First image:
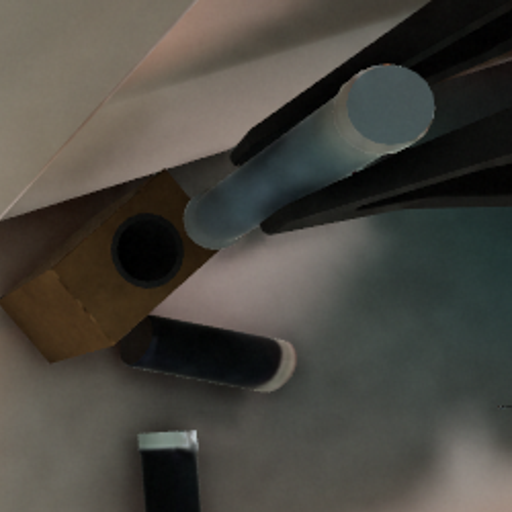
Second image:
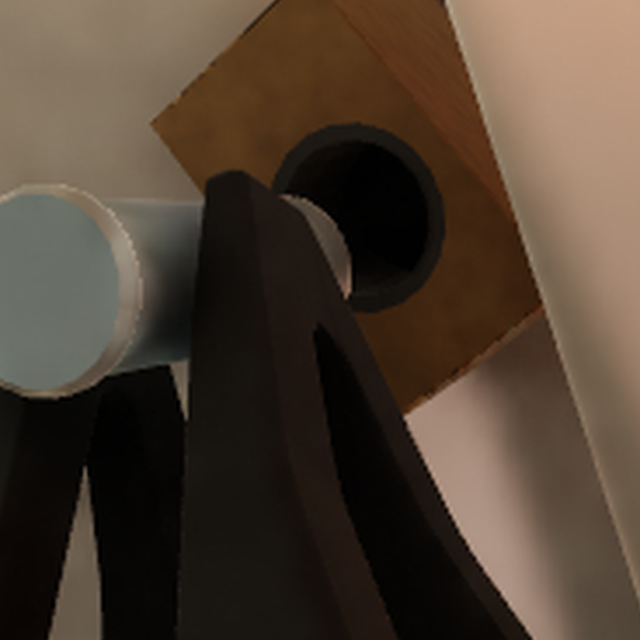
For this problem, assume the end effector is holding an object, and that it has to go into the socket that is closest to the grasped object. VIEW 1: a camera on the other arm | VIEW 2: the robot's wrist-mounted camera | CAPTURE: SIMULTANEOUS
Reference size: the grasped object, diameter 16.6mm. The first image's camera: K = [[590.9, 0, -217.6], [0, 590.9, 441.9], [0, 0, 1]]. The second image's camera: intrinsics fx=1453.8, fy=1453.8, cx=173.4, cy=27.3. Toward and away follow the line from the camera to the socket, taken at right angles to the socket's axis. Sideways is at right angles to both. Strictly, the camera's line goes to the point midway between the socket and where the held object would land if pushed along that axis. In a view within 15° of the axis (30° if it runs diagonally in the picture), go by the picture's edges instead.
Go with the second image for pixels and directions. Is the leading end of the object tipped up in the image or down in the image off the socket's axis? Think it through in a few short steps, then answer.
Leading end at (281, 271)
50 mm back along its center line: (37, 290)
If it were straight, that would be at (14, 368)
The difference has a component of 66.3 px up in the image
At about 12.78 px/mm, that's 66.3 / 12.78 = 5.2 mm
Its back end leans asin(5.2 / 50) = 6° that way, so its leading end points down in the image
Final answer: Down
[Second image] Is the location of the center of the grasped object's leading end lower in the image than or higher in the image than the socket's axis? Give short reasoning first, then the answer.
Leading end at (281, 271), socket at (353, 217)
Gap along the axis ≈ 22.5 mm
Pushed straight in, it lands at (359, 243)
Its miss has a component of 25.8 px down in the image
Scale that way ≈ 8.24 px/mm
Offset = 25.8 / 8.24 = 3.1 mm
Final answer: Lower
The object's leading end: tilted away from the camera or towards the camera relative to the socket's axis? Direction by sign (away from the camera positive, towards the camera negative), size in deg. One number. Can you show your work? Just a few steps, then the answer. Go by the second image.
If it were straight, the object would be seen about 27° from end-on
It's seen about 23° from end-on
Its back end leans 27 - 23 = 4° towards the camera, so its leading end points away from the camera
Final answer: 4
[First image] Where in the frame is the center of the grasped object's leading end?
(214, 220)
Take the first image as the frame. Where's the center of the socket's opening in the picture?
(147, 250)
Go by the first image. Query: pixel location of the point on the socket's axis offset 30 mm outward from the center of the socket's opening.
(225, 211)
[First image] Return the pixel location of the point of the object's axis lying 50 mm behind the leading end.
(389, 105)
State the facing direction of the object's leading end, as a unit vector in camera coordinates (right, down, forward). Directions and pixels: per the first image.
[0.07, 0.05, 1.00]
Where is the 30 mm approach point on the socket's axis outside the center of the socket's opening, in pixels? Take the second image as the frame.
(244, 252)
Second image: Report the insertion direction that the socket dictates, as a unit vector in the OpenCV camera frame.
[0.49, -0.01, 0.87]
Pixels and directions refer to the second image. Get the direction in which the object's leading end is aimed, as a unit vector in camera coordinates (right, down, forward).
[0.45, 0.12, 0.88]
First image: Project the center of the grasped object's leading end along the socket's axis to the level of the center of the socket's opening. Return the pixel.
(157, 248)
